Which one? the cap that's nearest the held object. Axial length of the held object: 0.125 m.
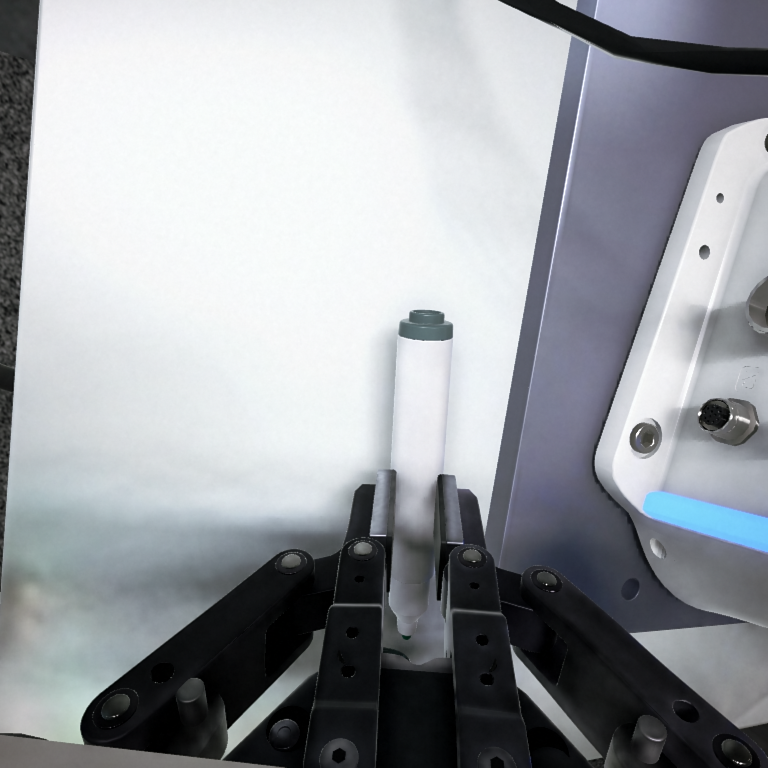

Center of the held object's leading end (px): (406, 638)
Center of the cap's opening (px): (389, 660)
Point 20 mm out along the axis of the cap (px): (395, 611)
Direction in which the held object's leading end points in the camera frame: [-0.04, 0.96, 0.27]
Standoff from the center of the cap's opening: 9.9 mm
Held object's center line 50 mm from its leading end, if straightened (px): (423, 512)
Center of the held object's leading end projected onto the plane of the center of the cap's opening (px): (402, 662)

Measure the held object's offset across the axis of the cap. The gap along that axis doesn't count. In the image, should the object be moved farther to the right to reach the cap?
No

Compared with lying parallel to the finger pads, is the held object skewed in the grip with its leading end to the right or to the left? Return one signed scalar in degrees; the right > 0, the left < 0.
-1

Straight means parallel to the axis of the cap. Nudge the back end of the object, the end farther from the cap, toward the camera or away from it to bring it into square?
Away from it

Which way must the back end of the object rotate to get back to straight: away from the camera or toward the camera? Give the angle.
Away from the camera, 11°
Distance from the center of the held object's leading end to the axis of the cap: 5.3 mm
